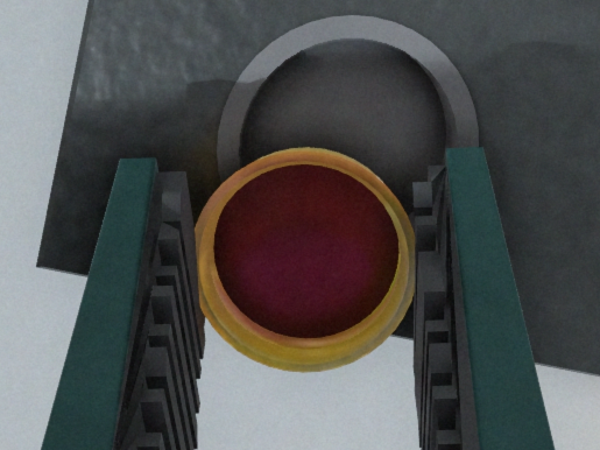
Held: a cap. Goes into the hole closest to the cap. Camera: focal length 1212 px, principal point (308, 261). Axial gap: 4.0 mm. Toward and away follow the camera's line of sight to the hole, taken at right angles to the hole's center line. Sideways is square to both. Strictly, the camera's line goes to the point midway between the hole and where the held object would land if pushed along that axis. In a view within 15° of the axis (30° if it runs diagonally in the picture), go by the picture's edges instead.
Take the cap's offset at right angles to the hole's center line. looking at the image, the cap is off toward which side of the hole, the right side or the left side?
the left side
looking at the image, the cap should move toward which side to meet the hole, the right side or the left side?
the right side
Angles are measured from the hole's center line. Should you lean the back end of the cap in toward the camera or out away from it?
away
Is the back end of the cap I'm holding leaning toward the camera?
Yes.
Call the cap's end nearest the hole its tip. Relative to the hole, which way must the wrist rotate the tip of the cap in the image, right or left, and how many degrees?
Left, 7.1 degrees
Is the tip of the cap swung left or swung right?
It's swung right.
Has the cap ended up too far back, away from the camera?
Yes
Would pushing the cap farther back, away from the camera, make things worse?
Yes
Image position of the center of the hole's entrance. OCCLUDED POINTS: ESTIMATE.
(349, 149)
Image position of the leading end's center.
(307, 244)
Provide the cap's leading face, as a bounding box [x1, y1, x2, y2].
[208, 146, 406, 338]
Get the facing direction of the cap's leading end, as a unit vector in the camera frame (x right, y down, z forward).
[0.04, -0.25, 0.97]
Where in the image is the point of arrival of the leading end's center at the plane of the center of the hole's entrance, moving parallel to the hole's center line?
(303, 235)
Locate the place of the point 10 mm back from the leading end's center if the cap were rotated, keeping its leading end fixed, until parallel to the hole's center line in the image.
(318, 268)
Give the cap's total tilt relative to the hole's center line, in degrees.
10.1°
